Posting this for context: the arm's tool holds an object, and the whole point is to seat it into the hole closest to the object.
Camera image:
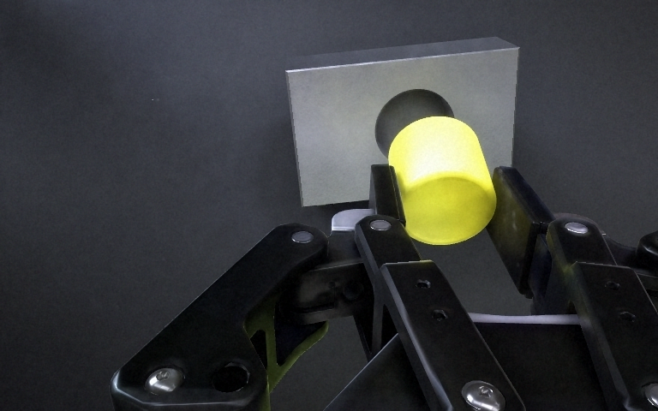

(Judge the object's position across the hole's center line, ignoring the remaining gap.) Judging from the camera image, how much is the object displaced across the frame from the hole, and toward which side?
1 mm toward the left

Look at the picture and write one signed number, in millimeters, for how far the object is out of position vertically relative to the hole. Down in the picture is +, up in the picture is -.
-2 mm

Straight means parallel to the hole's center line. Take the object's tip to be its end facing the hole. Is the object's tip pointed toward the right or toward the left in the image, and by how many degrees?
Toward the right, 5°

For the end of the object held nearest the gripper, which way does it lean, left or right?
left

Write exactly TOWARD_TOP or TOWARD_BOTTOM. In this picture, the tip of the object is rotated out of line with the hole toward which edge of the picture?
TOWARD_TOP
